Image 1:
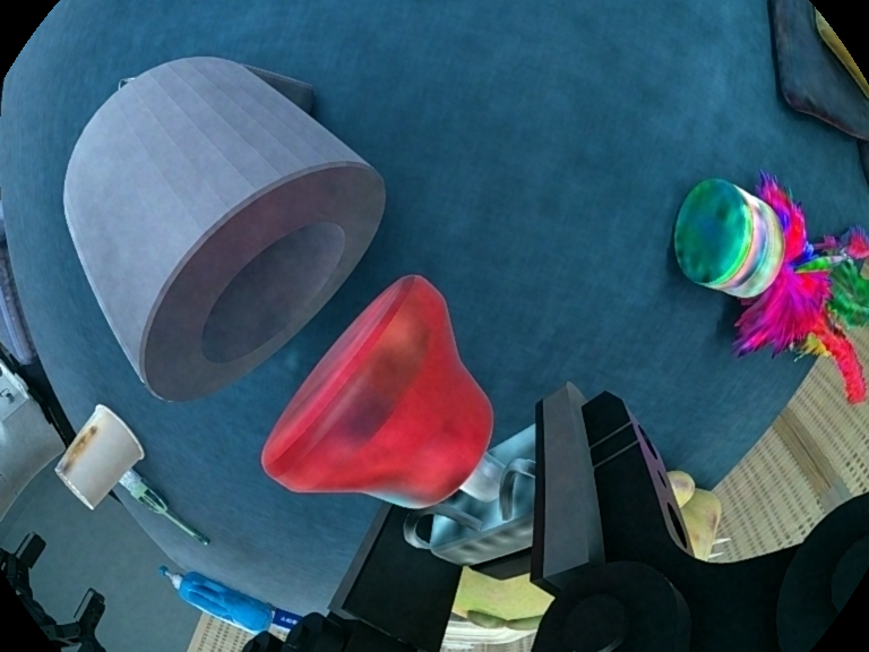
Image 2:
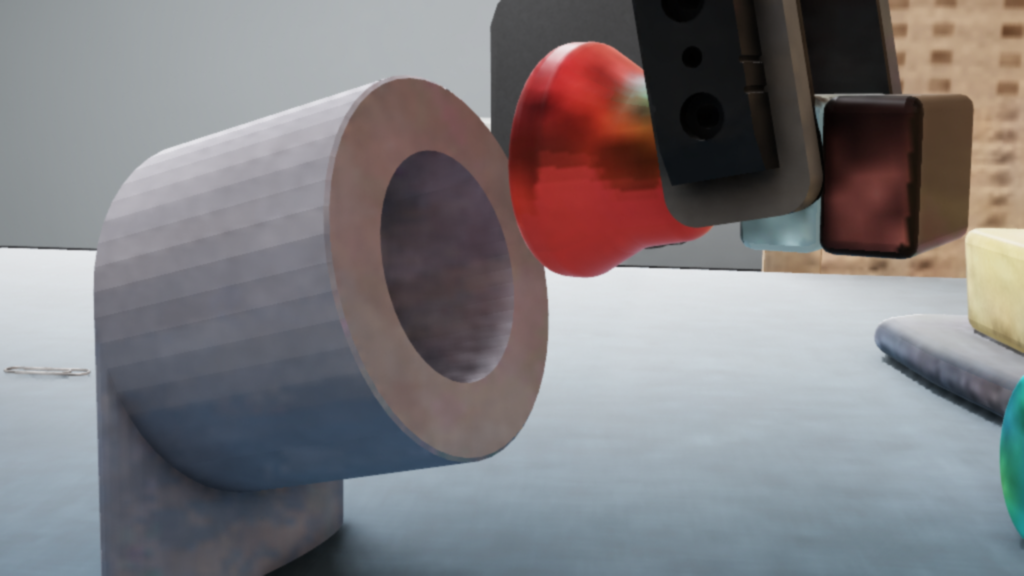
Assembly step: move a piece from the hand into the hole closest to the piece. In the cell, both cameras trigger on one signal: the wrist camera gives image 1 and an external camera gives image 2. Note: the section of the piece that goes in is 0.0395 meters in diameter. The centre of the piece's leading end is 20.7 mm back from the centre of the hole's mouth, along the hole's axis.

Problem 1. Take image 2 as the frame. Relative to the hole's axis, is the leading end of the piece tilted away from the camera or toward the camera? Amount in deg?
away, 5 degrees
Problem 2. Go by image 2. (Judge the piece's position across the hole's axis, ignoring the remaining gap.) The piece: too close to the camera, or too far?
Too far
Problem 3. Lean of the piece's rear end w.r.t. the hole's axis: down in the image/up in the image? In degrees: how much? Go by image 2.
down, 14 degrees
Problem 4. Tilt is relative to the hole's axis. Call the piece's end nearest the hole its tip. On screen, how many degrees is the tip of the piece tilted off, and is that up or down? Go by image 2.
14°, up
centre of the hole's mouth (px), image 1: x=277, y=297
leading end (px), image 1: x=329, y=362
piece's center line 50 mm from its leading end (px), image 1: x=524, y=503
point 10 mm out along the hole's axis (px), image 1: x=307, y=329
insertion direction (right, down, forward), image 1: [-0.72, -0.70, 0.00]
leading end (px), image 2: x=565, y=160
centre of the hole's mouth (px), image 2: x=452, y=265
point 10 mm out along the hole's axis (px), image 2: x=501, y=254
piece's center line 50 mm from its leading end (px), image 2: x=852, y=168
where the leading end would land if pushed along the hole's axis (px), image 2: x=465, y=186
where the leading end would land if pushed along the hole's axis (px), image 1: x=249, y=275
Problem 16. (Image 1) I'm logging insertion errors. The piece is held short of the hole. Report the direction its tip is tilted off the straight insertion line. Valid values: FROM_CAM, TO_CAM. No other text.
TO_CAM
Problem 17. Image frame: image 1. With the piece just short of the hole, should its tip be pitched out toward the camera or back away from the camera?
Back away from the camera
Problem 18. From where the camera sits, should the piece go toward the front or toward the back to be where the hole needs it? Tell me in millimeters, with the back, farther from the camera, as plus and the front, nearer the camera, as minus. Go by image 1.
+16.8 mm
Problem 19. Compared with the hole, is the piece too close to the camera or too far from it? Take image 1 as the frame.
Too close
